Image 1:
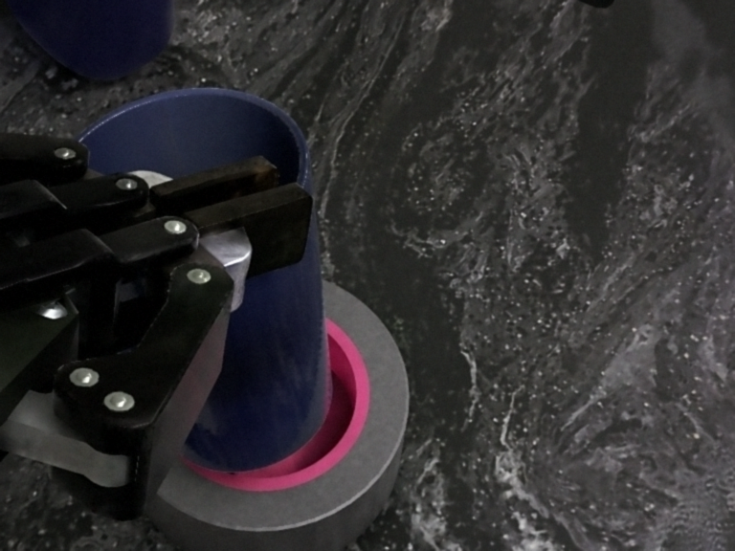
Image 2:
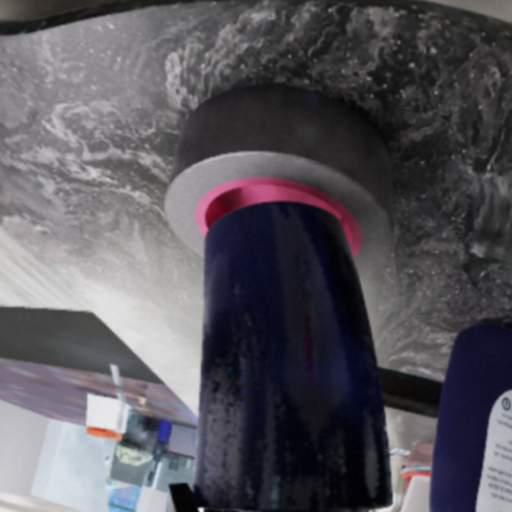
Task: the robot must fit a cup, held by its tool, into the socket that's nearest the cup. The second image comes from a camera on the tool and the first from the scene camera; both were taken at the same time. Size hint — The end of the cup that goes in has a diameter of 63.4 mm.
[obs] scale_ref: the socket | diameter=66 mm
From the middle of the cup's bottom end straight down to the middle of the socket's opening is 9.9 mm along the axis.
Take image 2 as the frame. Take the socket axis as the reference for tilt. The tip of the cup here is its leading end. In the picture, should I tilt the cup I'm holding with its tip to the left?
No
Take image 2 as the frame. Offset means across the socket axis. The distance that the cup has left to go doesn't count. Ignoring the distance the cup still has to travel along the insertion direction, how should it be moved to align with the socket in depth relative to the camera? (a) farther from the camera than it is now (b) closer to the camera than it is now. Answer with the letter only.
a
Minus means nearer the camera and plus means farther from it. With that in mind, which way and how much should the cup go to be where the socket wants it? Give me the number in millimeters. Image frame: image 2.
+10.4 mm
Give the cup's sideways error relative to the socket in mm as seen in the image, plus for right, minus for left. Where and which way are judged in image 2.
-0.8 mm
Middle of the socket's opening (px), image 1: (262, 391)
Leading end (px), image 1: (246, 401)
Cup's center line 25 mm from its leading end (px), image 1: (232, 355)
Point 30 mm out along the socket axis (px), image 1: (261, 350)
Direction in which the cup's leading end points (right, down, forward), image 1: [0.12, 0.67, 0.73]
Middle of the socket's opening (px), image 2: (277, 231)
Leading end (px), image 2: (275, 237)
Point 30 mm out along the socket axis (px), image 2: (269, 290)
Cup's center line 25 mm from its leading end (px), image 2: (282, 292)
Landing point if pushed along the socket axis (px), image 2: (277, 218)
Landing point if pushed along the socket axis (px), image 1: (247, 414)
